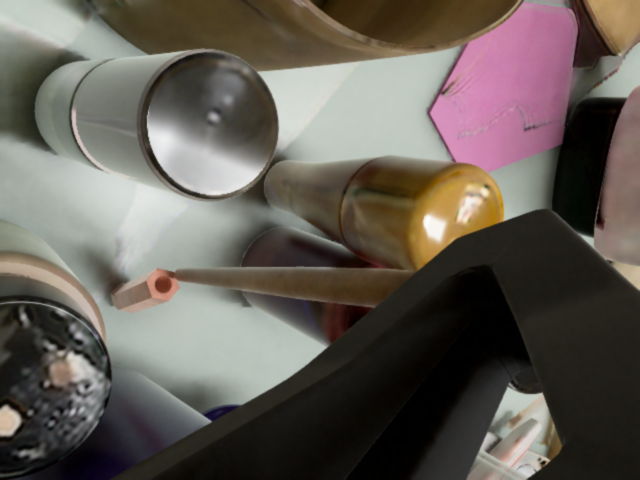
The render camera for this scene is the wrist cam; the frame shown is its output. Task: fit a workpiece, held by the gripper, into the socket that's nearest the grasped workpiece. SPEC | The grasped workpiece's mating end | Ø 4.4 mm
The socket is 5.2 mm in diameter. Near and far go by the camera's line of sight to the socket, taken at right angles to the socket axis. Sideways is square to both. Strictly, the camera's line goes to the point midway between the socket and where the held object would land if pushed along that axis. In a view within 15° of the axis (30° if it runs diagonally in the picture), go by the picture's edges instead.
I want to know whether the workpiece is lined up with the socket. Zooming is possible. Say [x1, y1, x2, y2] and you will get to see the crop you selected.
[140, 230, 240, 330]
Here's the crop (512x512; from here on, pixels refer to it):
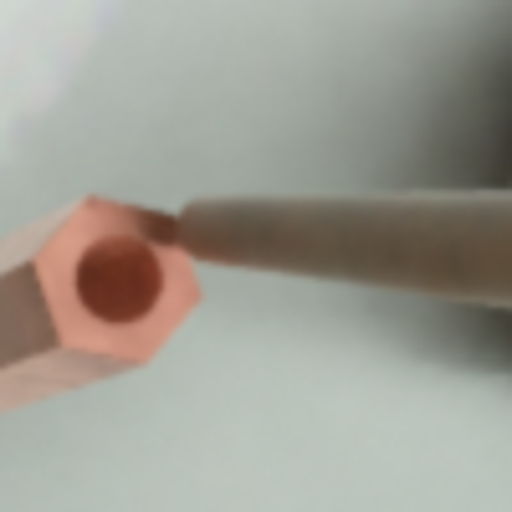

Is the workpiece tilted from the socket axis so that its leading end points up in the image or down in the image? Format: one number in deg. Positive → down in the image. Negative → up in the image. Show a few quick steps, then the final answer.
Leading end at (198, 228)
30 mm back along its center line: (377, 240)
If it were straight, that would be at (385, 149)
The difference has a component of 80.7 px down in the image
At about 19.57 px/mm, that's 80.7 / 19.57 = 4.1 mm
Its rear end leans asin(4.1 / 30) = 8° that way, so its leading end points up in the image
Final answer: -8

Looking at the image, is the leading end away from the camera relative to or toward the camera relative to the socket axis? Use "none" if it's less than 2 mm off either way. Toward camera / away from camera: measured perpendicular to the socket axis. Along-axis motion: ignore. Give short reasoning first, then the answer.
Leading end at (198, 228), socket at (119, 279)
Gap along the axis ≈ 1.6 mm
Pushed straight in, it lands at (190, 231)
Its miss has a component of 84.0 px away from the camera
Scale that way ≈ 16.54 px/mm
Offset = 84.0 / 16.54 = 5.1 mm
Final answer: away

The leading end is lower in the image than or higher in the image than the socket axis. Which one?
higher

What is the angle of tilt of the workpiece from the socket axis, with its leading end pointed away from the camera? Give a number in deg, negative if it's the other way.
4

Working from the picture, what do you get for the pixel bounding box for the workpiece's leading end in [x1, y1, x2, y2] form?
[168, 197, 228, 258]

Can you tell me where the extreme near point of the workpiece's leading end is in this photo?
(170, 239)

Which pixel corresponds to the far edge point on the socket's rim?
(159, 262)

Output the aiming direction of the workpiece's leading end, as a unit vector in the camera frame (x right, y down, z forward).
[-0.49, 0.02, 0.87]

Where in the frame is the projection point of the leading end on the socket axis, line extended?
(127, 276)
